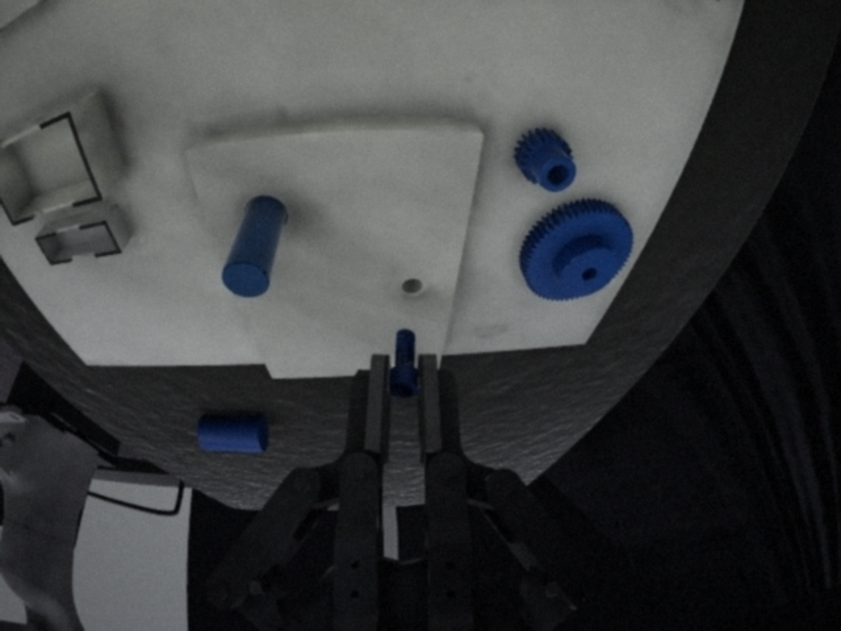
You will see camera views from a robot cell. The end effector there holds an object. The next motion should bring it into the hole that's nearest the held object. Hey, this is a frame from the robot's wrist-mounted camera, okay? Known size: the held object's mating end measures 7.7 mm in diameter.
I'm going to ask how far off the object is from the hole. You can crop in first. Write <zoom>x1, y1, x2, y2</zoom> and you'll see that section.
<zoom>300, 240, 470, 410</zoom>
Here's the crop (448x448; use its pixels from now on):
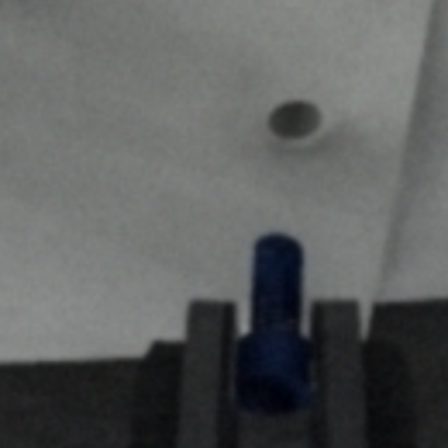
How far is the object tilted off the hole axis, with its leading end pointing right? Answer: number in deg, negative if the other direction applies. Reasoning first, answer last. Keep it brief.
Leading end at (278, 248)
20 mm back along its center line: (274, 357)
If it were straight, that would be at (291, 358)
The difference has a component of 17.0 px left
At about 6.89 px/mm, that's 17.0 / 6.89 = 2.5 mm
Its tail end leans asin(2.5 / 20) = 7° that way, so its leading end points right
So: 7
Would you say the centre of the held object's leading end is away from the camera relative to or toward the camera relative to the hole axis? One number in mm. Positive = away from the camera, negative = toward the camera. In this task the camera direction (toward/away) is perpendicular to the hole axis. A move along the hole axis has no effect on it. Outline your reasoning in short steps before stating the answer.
Leading end at (278, 248), hole at (295, 121)
Gap along the axis ≈ 24.8 mm
Pushed straight in, it lands at (265, 133)
Its miss has a component of 7.8 px away from the camera
Scale that way ≈ 4.03 px/mm
Offset = 7.8 / 4.03 = 1.9 mm
So: 1.9
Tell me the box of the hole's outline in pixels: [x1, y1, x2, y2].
[269, 102, 321, 139]
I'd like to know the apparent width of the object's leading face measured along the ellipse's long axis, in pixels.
50 px
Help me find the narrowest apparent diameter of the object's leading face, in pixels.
31 px
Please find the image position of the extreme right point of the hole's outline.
(321, 117)
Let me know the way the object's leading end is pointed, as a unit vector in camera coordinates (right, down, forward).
[0.01, -0.75, 0.66]
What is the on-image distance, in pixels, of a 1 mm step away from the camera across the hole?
4.1
